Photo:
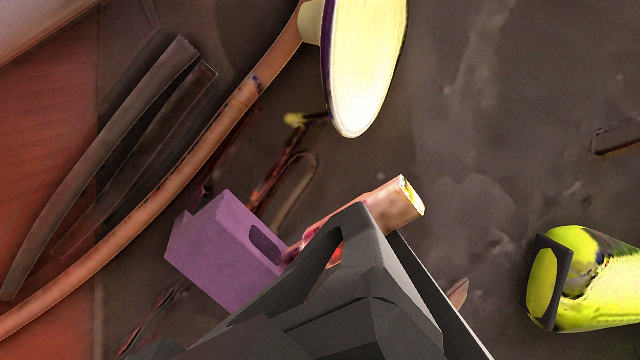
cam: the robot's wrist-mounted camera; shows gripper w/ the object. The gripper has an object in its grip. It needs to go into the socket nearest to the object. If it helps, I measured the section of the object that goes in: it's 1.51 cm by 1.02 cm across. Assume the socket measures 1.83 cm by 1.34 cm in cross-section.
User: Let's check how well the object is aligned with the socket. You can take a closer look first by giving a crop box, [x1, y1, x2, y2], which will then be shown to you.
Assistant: [210, 140, 430, 360]
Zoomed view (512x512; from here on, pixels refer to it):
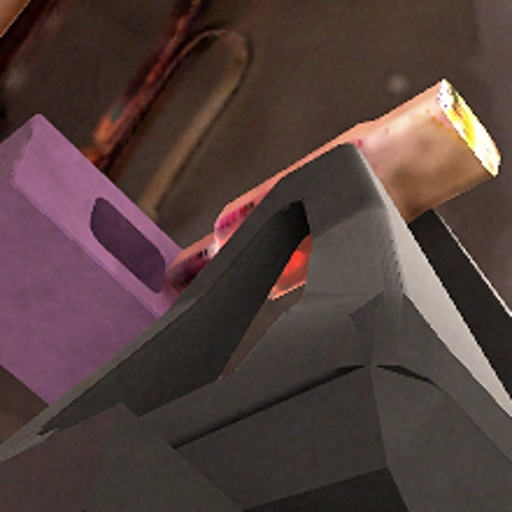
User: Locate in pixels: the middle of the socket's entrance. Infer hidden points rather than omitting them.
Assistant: [129, 244]
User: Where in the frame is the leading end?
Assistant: [193, 284]
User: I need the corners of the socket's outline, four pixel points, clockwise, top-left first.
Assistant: [97, 190], [166, 256], [161, 300], [86, 231]
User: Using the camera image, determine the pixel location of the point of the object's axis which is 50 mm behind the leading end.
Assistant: [421, 150]
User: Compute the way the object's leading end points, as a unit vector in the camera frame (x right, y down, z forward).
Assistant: [-0.74, 0.50, 0.45]
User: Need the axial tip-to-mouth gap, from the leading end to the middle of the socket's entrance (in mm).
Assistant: 3 mm
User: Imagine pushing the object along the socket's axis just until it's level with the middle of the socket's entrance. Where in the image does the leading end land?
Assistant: [181, 292]
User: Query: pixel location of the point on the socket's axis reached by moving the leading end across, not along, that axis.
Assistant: [140, 236]
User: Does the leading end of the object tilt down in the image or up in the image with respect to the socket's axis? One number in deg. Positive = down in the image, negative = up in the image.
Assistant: -4
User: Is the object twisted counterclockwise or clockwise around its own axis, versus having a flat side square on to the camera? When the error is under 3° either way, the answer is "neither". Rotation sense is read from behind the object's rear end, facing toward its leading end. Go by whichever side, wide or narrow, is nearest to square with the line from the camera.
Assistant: Counterclockwise
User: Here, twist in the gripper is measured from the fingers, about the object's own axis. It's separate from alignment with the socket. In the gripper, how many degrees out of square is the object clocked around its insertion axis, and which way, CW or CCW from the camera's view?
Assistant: 11° CW
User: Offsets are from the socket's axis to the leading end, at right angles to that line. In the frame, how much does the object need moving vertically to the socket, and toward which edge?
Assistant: 12 mm, toward the top edge
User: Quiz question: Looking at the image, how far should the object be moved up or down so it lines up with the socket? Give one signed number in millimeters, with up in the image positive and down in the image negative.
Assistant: +12 mm
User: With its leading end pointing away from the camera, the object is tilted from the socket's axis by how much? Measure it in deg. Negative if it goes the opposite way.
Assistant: +11
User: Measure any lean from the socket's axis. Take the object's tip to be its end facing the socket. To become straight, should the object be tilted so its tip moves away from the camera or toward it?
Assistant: It should be tilted so its tip moves toward the camera.
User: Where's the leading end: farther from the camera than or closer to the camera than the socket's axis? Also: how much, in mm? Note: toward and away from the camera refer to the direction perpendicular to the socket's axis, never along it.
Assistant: Farther, 6 mm
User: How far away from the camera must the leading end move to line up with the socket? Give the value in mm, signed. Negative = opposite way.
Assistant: -6
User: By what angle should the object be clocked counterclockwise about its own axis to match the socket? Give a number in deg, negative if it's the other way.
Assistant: +12
